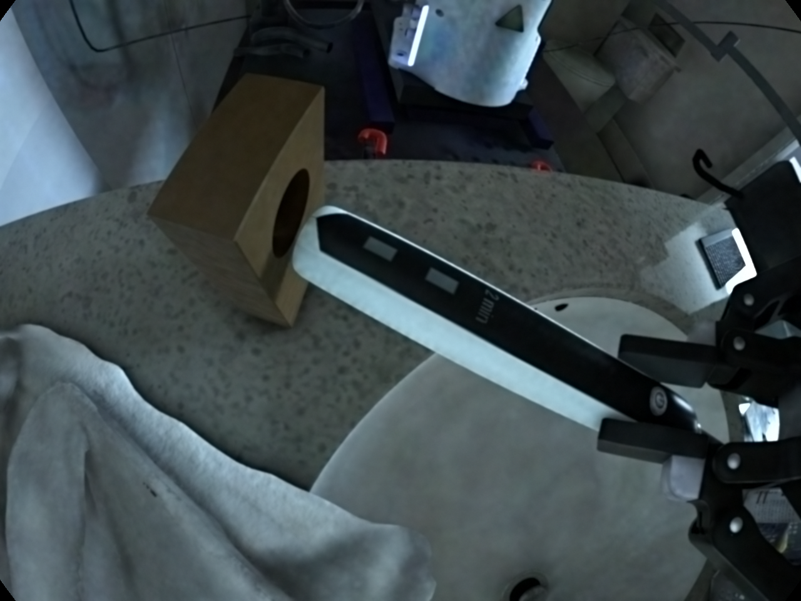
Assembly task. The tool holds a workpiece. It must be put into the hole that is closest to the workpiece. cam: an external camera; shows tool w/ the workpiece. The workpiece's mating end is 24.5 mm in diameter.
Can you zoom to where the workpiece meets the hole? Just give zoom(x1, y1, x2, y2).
zoom(130, 70, 520, 460)
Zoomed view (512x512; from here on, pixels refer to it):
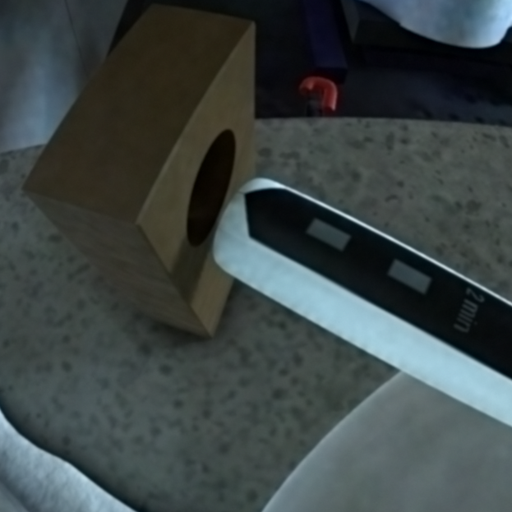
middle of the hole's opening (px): (212, 188)
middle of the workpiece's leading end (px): (238, 220)
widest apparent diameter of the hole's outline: 123 px
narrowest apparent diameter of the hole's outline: 35 px
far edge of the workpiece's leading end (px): (253, 225)
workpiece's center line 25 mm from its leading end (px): (333, 268)
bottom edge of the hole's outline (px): (194, 248)
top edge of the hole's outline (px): (232, 129)
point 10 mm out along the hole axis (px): (253, 200)
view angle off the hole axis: 73.8°
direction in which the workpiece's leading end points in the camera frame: [-0.89, -0.46, 0.03]

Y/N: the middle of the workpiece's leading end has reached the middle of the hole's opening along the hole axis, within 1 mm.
no
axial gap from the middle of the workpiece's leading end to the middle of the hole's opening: 7 mm
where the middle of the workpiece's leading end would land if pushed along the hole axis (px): (210, 212)

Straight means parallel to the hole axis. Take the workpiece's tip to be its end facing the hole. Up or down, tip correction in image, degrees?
Down 8.5°

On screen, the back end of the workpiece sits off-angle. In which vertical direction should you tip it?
Up

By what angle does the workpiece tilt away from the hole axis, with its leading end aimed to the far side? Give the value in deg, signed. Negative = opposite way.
+8.5

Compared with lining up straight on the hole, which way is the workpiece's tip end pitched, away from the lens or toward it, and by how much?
Away from the lens, 8.5°

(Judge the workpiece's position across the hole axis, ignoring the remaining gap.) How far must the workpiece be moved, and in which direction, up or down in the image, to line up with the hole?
5 mm up

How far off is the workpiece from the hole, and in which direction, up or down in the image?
5 mm down

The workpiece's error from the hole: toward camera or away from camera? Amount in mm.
Away from camera, 4 mm.

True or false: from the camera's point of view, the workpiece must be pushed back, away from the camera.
False
